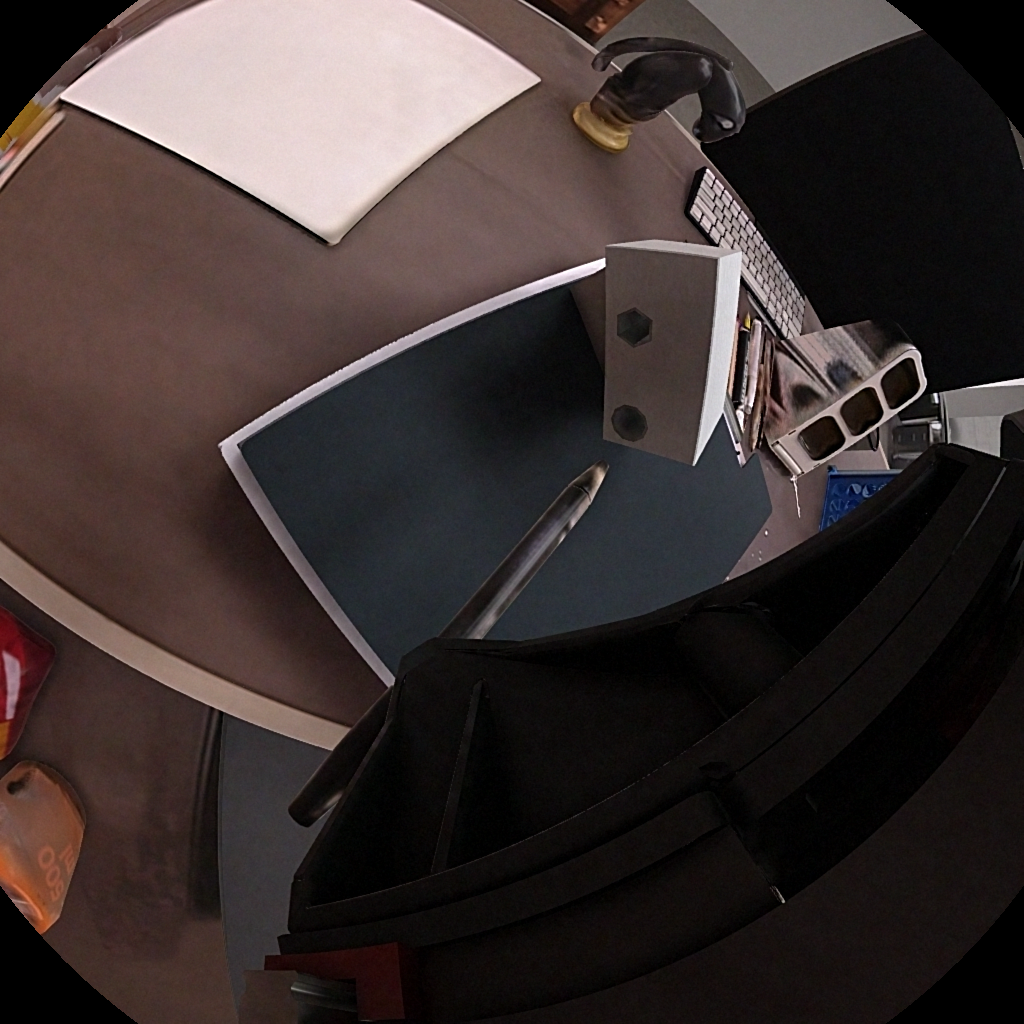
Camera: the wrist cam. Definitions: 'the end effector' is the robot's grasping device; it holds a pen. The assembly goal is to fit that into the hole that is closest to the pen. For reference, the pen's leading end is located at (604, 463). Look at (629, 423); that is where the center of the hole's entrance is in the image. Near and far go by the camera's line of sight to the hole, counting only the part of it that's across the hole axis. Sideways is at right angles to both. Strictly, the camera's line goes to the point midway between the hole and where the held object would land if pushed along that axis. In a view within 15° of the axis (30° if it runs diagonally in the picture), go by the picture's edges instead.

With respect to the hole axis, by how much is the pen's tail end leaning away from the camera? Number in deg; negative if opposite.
10
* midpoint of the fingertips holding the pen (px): (456, 648)
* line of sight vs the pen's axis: 50°
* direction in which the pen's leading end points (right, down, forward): [0.60, -0.65, 0.46]
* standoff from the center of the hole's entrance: 30 mm
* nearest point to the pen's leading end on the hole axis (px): (597, 457)
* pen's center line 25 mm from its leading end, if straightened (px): (569, 501)
